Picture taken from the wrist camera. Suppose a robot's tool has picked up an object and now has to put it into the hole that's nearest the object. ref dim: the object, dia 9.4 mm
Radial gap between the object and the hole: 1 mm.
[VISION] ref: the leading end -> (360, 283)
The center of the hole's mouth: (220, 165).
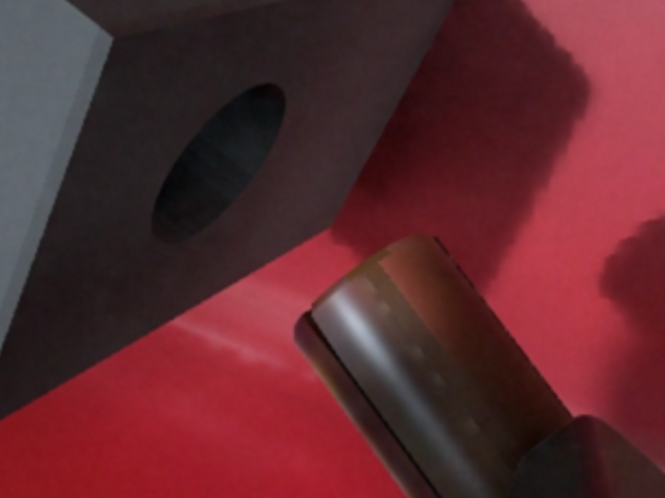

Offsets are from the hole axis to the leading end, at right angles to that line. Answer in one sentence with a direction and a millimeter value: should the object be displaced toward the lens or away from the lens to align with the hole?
It should be displaced 3.8 mm away from the lens.
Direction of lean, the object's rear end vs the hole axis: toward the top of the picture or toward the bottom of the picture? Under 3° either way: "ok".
down
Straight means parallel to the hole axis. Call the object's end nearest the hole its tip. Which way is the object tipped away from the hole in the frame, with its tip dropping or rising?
rising
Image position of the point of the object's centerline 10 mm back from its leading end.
(473, 435)
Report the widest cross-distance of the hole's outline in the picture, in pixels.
197 px
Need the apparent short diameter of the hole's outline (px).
72 px
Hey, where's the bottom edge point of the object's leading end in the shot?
(290, 336)
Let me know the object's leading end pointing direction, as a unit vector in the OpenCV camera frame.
[-0.60, -0.79, 0.12]
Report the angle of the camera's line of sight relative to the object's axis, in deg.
79.3°
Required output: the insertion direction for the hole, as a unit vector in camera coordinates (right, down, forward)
[-0.78, -0.61, 0.13]
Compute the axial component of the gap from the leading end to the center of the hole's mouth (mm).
11.6 mm
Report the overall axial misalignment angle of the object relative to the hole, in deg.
14.9°
